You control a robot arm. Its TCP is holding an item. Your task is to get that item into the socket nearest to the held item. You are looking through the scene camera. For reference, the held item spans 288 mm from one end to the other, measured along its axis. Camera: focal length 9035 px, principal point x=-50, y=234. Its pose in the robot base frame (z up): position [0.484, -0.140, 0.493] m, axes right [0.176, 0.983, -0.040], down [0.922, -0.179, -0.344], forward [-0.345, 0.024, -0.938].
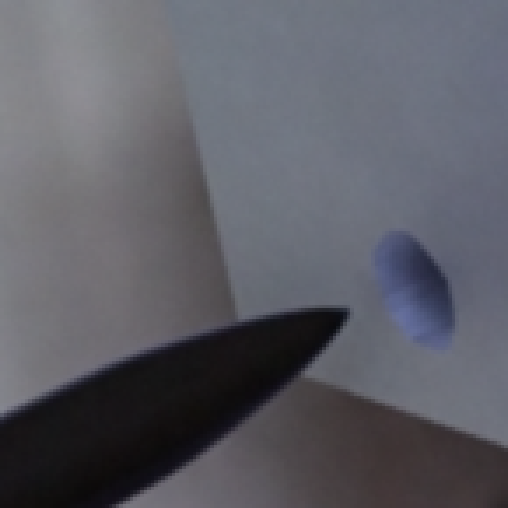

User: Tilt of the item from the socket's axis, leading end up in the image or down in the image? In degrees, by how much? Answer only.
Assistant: 1° up
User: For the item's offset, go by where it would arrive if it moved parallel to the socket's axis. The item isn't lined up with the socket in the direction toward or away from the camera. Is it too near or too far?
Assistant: Too far
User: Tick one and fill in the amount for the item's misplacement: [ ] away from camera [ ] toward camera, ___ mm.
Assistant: Away from camera, 6.6 mm
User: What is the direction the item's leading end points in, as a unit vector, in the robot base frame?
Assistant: [-0.38, 0.86, -0.33]
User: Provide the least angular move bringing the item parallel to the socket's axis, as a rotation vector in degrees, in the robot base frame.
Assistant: [0, 0, -1]
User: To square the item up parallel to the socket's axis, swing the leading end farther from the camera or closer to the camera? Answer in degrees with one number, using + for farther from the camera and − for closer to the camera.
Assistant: 0
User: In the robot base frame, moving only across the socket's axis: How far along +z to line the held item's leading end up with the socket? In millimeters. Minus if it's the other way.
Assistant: 5.7
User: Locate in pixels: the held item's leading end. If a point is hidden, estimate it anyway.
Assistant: x=349, y=311
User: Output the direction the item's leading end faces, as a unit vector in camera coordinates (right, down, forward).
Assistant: [0.79, -0.39, 0.46]
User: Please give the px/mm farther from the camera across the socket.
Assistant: 7.6
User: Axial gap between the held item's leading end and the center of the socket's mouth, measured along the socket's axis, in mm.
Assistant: 1.4 mm
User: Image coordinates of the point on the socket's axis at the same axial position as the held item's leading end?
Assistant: x=397, y=298
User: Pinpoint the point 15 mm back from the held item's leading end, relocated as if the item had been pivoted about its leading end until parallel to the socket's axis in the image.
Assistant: x=167, y=400
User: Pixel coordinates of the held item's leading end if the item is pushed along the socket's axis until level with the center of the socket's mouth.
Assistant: x=365, y=303
